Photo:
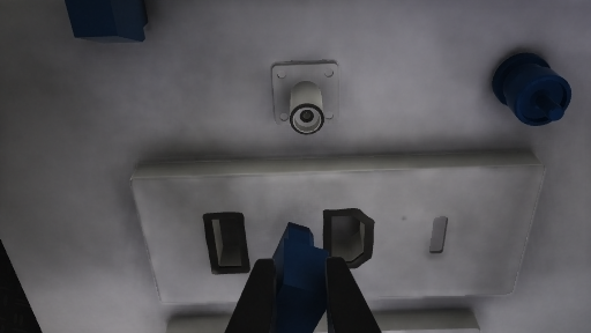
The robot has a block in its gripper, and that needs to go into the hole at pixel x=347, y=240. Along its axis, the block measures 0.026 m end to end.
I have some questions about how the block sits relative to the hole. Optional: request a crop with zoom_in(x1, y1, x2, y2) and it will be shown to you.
zoom_in(140, 93, 380, 333)
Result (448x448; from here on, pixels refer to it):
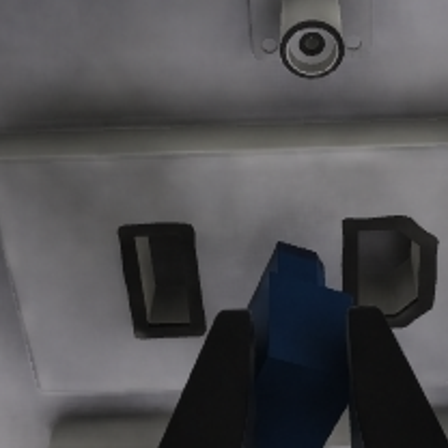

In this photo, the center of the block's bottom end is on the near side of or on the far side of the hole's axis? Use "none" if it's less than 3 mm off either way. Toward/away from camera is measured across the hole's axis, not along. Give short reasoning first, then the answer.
Leading end at (283, 289), hole at (388, 275)
Gap along the axis ≈ 11.0 mm
Pushed straight in, it lands at (284, 244)
Its miss has a component of 37.6 px to the near side
Scale that way ≈ 4.86 px/mm
Offset = 37.6 / 4.86 = 7.7 mm
Final answer: Near side

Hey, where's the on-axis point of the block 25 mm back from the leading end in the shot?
(284, 420)

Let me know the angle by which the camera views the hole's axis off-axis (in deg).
40°

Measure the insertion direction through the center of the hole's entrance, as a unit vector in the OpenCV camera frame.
[0.00, -0.52, 0.85]

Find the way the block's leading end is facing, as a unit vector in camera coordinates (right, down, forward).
[-0.01, -0.52, 0.86]

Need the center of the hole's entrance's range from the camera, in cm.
15.3 cm

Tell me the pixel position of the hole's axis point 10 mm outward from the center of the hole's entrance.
(394, 317)

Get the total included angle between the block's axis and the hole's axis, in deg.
1°
